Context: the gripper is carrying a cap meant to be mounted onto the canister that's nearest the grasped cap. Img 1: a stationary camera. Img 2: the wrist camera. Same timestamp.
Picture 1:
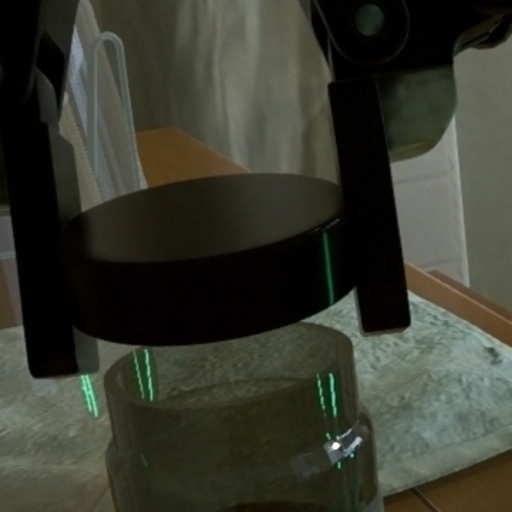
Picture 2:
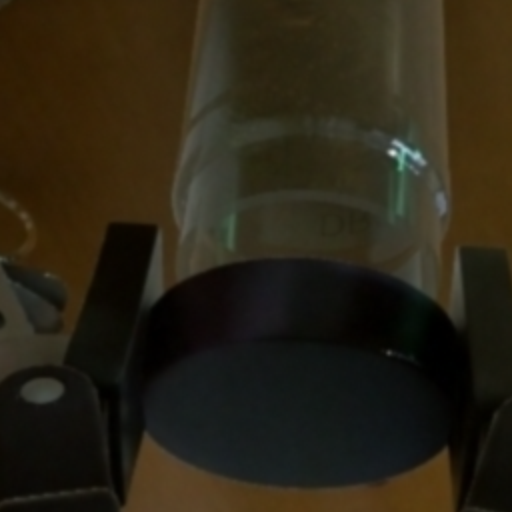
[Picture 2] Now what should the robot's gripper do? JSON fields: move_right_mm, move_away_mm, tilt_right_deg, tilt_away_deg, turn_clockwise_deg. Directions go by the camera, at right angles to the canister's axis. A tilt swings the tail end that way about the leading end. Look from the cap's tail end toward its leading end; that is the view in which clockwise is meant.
{"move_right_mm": 0.4, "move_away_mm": -0.6, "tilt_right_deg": 0, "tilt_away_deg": -3, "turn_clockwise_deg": 0}
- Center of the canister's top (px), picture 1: [228, 360]
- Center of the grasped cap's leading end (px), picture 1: [215, 289]
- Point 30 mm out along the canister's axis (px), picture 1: [201, 169]
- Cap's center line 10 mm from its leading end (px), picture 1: [205, 226]
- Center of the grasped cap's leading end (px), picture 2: [302, 346]
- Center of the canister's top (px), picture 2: [308, 277]
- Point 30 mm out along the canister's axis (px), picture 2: [300, 458]
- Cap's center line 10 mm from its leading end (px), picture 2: [298, 408]
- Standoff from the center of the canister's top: 11.7 mm
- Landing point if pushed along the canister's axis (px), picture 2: [305, 280]
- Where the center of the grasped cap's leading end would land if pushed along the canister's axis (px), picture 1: [225, 362]
